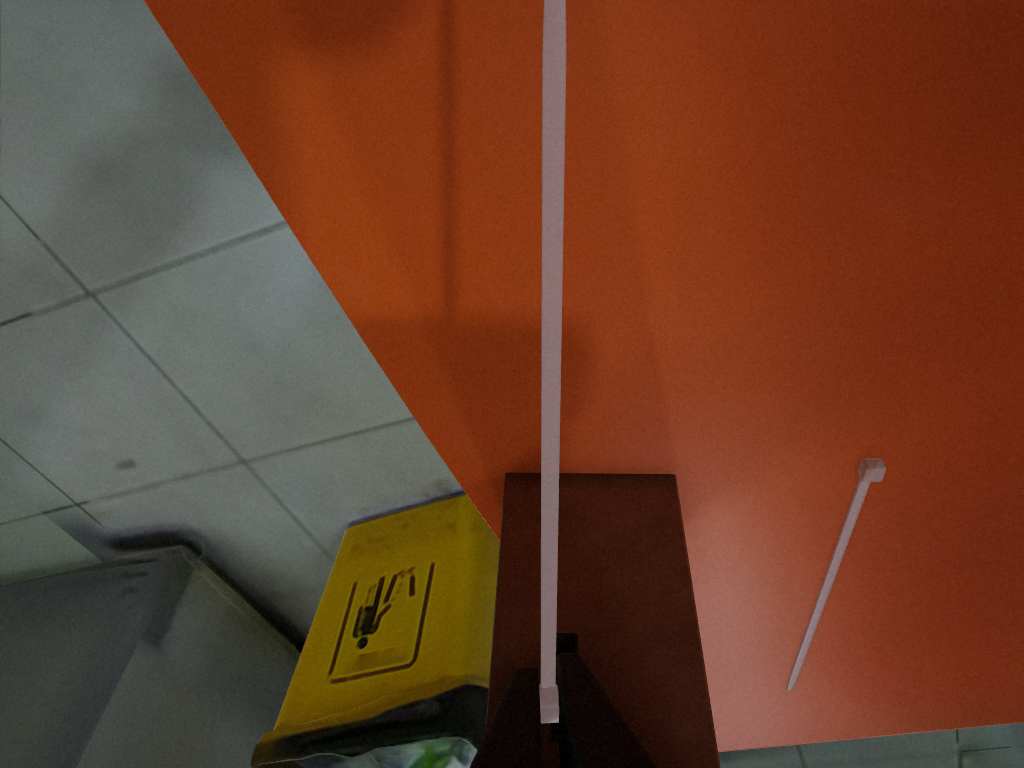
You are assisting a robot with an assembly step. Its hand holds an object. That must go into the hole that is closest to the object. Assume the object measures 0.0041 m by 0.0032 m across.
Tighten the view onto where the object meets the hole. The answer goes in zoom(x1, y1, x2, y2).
zoom(420, 528, 660, 768)
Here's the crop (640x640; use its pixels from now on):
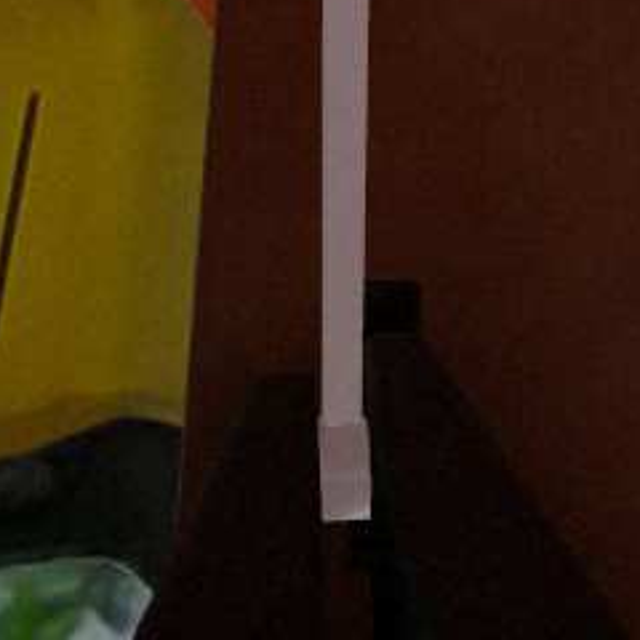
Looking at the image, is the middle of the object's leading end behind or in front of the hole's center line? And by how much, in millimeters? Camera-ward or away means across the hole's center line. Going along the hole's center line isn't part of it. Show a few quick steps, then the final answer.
Leading end at [342, 501], hole at [382, 537]
Gap along the axis ≈ 11.3 mm
Pushed straight in, it lands at [344, 589]
Its miss has a component of 52.8 px toward the viewer
Scale that way ≈ 17.37 px/mm
Offset = 52.8 / 17.37 = 3.0 mm
Answer: in front, 3.0 mm
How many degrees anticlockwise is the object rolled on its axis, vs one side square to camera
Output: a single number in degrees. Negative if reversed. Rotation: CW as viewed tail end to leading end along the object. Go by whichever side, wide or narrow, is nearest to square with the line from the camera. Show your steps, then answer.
Across its leading end, its midline runs from [304, 503] to [379, 500]
Square to the camera, that would run from [304, 500] to [379, 503]
So it's rolled about 5° anticlockwise
Answer: 5
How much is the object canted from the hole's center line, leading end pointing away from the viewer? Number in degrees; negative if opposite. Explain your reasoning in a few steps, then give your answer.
Leading end at [342, 501]
30 mm back along its center line: [346, 87]
If it were straight, that would be at [334, 195]
The difference has a component of 116.0 px away from the viewer
At about 18.83 px/mm, that's 116.0 / 18.83 = 6.2 mm
Its tail end leans asin(6.2 / 30) = 12° that way, so its leading end points toward the viewer
Answer: -12
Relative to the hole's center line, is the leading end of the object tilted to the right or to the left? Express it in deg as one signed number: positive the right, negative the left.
-1
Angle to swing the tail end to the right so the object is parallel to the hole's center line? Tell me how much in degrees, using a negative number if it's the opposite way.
-1
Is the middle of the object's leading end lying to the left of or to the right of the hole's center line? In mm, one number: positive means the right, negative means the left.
-2.3
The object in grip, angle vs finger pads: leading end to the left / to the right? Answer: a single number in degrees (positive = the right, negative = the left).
-1
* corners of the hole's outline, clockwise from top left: [340, 501], [424, 504], [425, 574], [339, 571]
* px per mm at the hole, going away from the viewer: 17.0
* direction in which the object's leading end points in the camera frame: [0.02, 0.87, 0.49]
